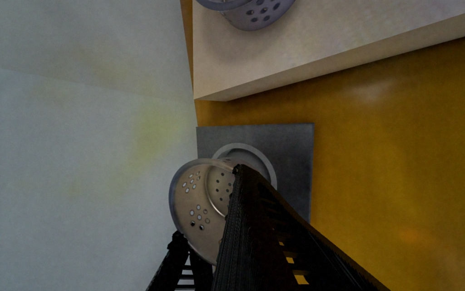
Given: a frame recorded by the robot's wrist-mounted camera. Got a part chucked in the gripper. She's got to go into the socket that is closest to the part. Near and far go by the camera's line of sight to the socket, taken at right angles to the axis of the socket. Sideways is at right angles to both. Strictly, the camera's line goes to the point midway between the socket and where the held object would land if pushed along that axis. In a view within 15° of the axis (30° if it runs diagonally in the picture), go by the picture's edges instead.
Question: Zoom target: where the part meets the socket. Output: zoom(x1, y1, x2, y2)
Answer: zoom(180, 130, 310, 260)
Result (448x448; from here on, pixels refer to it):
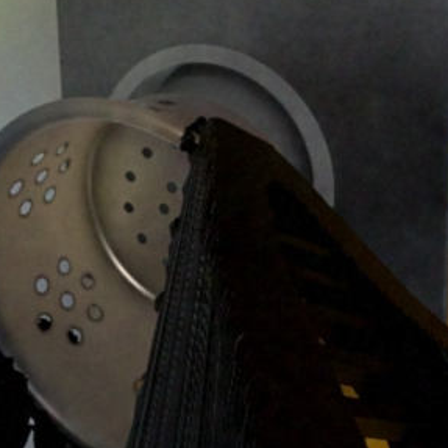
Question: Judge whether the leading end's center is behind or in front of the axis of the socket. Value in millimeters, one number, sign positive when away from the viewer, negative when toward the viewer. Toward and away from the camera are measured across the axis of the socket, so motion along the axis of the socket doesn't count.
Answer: -7
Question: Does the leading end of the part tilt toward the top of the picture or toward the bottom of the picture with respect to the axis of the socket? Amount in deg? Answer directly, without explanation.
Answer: 3° up
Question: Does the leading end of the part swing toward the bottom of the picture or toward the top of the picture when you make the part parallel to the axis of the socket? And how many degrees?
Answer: 3° down
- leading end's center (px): (188, 208)
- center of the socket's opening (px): (202, 171)
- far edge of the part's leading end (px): (119, 267)
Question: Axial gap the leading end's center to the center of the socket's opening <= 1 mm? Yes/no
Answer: no
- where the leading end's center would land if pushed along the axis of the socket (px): (229, 170)
